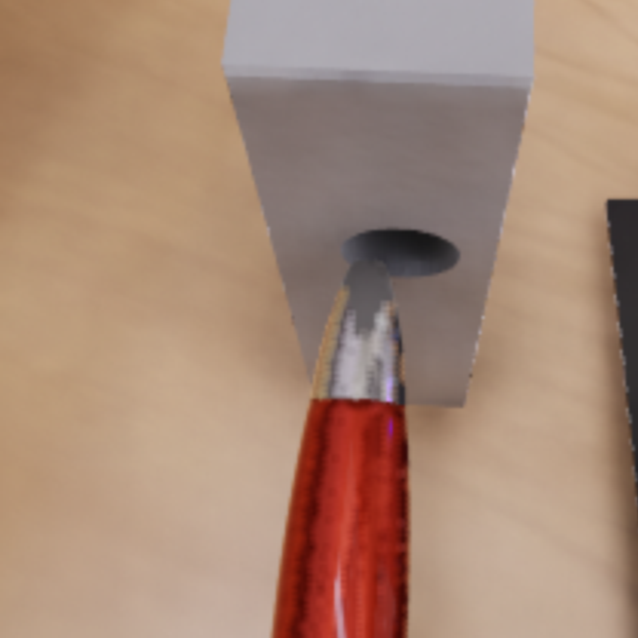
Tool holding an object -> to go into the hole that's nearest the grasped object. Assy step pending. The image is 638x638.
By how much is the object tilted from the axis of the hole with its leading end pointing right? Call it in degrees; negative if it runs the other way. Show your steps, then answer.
Leading end at [368, 263]
30 mm back along its center line: [345, 561]
If it were straight, that would be at [348, 559]
The difference has a component of 3.2 px left
At about 10.52 px/mm, that's 3.2 / 10.52 = 0.3 mm
Its tail end leans asin(0.3 / 30) = 1° that way, so its leading end points right
Final answer: 1
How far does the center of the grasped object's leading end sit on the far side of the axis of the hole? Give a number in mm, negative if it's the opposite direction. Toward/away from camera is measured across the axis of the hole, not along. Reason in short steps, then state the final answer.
Leading end at [368, 263], hole at [400, 254]
Gap along the axis ≈ 2.7 mm
Pushed straight in, it lands at [370, 239]
Its miss has a component of 12.7 px toward the camera
Scale that way ≈ 3.74 px/mm
Offset = 12.7 / 3.74 = 3.4 mm
Final answer: -3.4
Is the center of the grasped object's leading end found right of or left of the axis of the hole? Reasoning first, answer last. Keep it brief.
Leading end at [368, 263], hole at [400, 254]
Gap along the axis ≈ 2.7 mm
Pushed straight in, it lands at [370, 239]
Its miss has a component of 30.7 px left
Scale that way ≈ 9.27 px/mm
Offset = 30.7 / 9.27 = 3.3 mm
Final answer: Left
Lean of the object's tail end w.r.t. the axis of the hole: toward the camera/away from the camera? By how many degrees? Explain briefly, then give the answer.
If it were straight, the object would be seen about 67° from end-on
It's seen about 74° from end-on
Its tail end leans 74 - 67 = 7° away from the camera, so its leading end points toward the camera
Final answer: Away, 7 degrees
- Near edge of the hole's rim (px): [402, 228]
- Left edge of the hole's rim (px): [339, 250]
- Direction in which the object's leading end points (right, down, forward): [0.07, -0.95, 0.30]
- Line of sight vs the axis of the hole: 67 degrees
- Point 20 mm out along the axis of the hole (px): [390, 435]
